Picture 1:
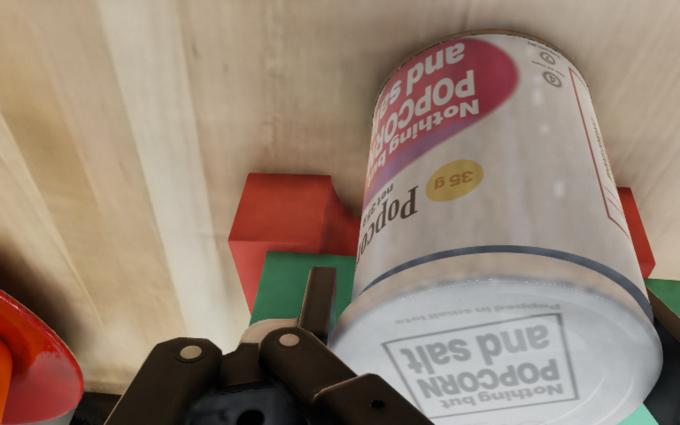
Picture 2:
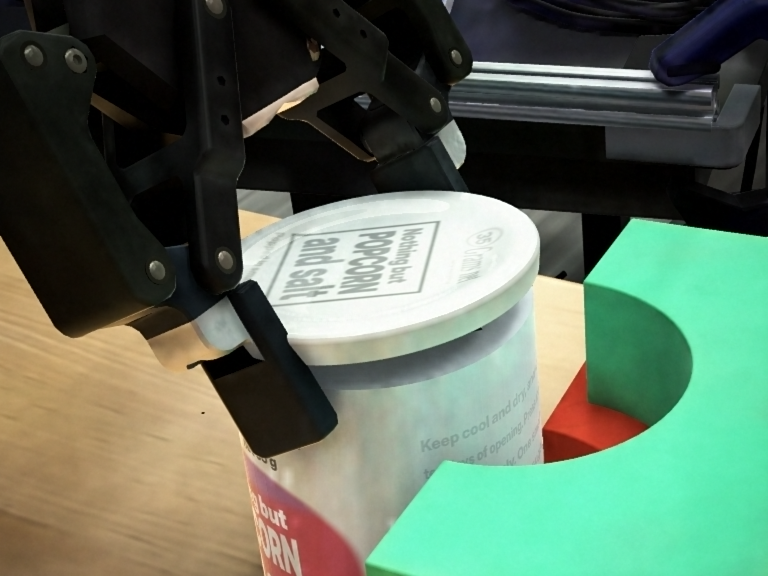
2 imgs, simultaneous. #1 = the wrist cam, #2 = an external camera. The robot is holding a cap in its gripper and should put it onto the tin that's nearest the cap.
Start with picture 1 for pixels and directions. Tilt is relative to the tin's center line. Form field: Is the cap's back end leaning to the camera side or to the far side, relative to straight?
The back end leans 5° to the camera side.
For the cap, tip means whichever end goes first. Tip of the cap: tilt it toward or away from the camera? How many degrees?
Toward, 5°
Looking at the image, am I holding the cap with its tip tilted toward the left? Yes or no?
Yes
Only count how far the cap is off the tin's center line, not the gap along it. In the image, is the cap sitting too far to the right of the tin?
No
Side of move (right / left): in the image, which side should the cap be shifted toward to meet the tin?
Right
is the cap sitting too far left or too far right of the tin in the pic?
too far left
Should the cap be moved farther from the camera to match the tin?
No
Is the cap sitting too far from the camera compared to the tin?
Yes
